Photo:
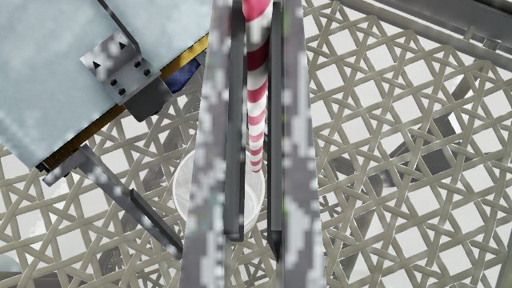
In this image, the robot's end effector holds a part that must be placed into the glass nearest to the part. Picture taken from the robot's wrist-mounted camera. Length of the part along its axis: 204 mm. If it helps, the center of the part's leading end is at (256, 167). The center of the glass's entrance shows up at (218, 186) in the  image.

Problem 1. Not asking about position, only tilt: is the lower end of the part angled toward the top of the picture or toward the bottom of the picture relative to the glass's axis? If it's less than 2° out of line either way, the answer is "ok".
ok
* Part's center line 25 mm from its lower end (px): (256, 157)

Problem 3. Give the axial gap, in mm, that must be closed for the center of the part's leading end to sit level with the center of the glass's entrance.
Can't tell exactly when looking along the axis: roughly 1 to 26 mm. A side view would help.

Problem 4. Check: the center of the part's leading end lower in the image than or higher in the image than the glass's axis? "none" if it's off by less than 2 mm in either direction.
Higher

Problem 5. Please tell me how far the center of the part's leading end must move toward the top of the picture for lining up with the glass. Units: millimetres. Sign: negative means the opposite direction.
-11
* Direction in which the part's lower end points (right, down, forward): [0.00, 0.28, 0.96]

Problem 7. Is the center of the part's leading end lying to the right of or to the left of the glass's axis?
Right

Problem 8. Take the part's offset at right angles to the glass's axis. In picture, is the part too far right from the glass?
Yes
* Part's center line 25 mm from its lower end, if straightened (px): (256, 158)
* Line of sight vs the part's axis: 12.7°
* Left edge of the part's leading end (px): (250, 167)
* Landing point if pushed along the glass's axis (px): (256, 169)
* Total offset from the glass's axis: 26 mm
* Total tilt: 0.6°
